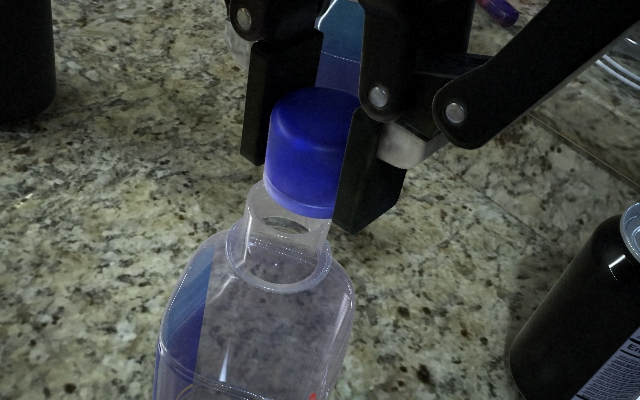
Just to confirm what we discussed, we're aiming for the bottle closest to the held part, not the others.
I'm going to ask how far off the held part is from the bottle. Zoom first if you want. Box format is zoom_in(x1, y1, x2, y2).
zoom_in(190, 70, 440, 320)
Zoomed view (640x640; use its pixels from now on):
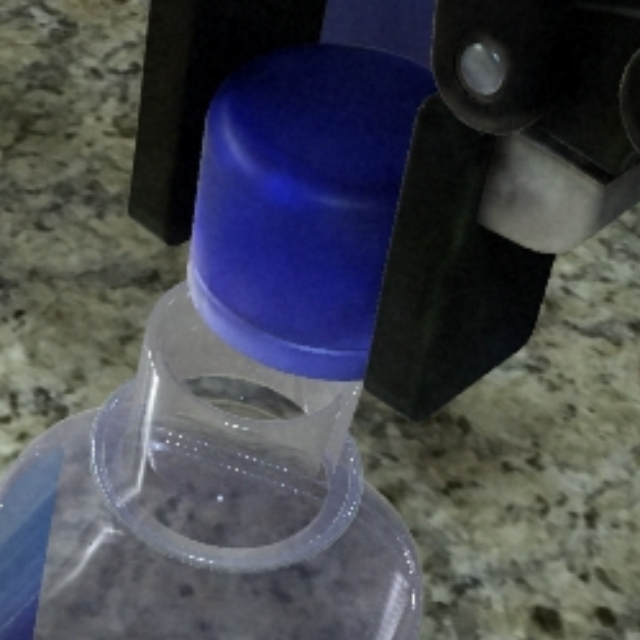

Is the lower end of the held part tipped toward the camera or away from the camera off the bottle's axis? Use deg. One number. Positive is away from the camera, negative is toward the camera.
-1

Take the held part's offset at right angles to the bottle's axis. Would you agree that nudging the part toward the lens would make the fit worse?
No

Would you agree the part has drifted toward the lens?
No

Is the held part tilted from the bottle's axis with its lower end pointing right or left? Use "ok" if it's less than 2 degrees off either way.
right

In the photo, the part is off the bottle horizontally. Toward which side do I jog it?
The left side

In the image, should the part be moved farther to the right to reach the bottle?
No

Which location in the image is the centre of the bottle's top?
(257, 347)

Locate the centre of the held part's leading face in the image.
(325, 285)

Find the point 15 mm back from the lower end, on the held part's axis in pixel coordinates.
(343, 178)

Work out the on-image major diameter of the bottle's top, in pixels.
227 px

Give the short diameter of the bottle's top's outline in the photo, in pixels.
158 px

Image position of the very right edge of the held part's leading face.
(461, 314)

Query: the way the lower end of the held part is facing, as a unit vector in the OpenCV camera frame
[-0.13, 0.73, 0.67]

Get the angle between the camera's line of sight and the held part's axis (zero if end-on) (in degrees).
49 degrees

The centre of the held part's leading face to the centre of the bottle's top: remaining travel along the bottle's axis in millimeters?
7.7 mm

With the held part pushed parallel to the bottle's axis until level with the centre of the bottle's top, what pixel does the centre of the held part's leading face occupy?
(311, 334)

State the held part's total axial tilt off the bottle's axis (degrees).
5 degrees

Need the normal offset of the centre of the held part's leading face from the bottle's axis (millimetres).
7.1 mm
